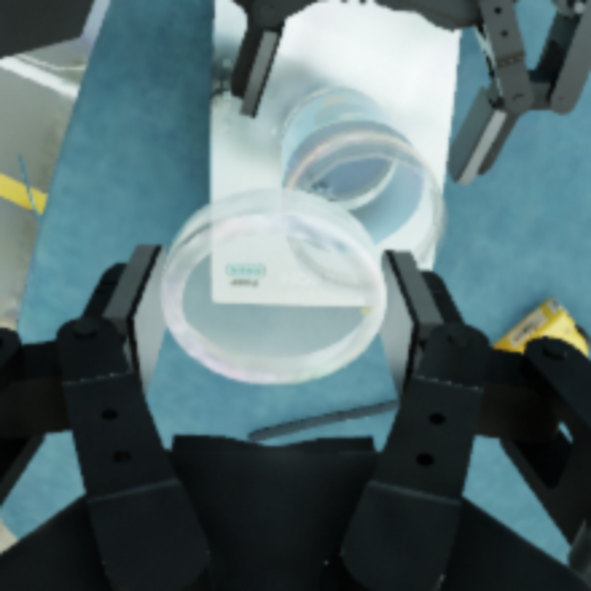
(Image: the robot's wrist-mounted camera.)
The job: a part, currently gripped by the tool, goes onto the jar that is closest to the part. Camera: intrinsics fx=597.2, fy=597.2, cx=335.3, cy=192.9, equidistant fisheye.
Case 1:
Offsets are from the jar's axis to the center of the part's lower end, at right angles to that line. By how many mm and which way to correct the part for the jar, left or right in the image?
29.5 mm right

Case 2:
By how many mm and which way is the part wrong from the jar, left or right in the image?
29.5 mm left

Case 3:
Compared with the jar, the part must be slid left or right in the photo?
Right

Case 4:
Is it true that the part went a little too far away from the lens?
No

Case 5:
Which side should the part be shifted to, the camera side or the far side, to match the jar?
The far side, 6.4 mm.

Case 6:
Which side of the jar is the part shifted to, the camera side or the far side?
The camera side, 6.4 mm.

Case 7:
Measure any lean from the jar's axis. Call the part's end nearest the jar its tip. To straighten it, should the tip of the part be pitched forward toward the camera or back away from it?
The tip should be pitched back away from the camera.

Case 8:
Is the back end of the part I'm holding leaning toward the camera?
No.

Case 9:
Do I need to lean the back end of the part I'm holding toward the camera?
Yes.
